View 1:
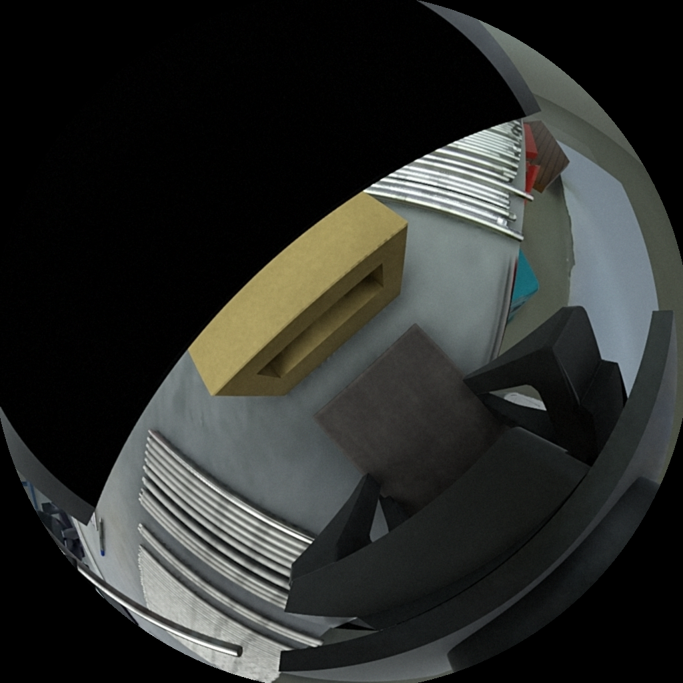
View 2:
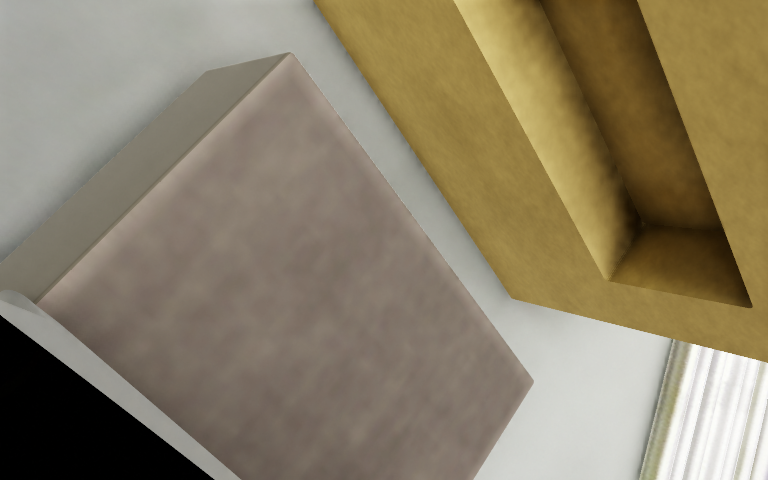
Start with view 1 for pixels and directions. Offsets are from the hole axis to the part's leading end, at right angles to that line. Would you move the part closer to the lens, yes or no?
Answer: Yes
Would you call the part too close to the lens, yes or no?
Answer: No
